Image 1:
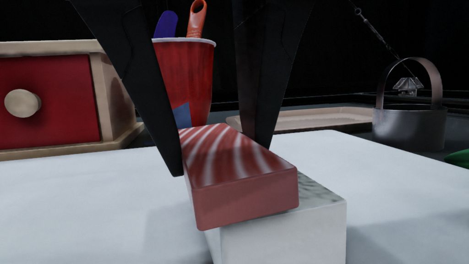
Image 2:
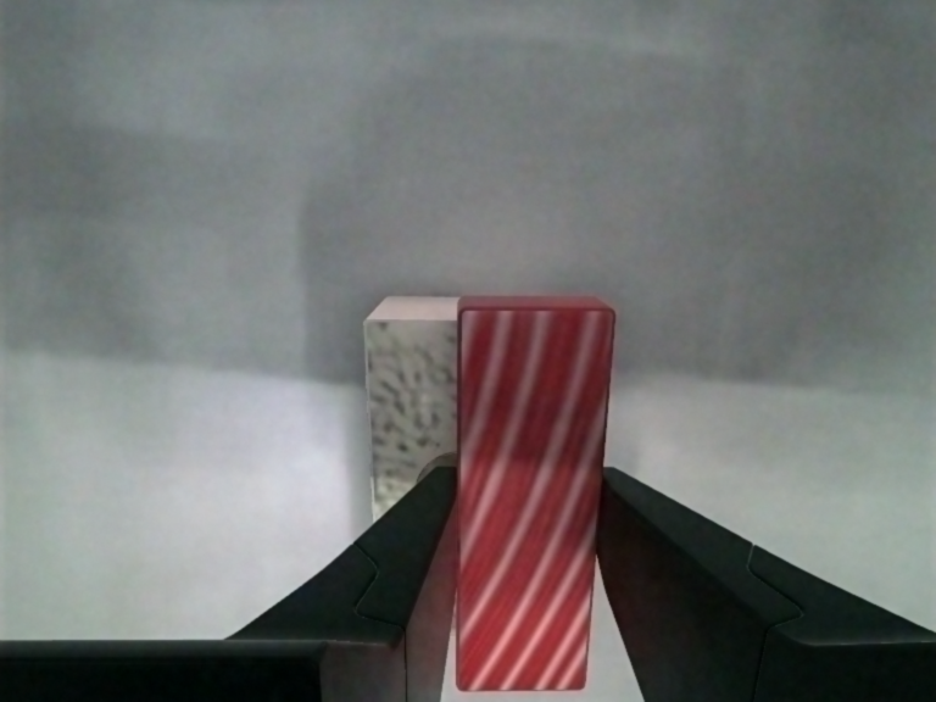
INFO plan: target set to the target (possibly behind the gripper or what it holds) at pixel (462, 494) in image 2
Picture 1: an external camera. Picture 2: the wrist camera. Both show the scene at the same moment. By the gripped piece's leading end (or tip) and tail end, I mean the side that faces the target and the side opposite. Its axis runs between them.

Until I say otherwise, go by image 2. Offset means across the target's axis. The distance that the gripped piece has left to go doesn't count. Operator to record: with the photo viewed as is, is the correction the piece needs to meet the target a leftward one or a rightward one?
Leftward
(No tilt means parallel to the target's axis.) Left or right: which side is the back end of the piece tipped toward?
Right
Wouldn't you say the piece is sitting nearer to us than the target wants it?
Yes
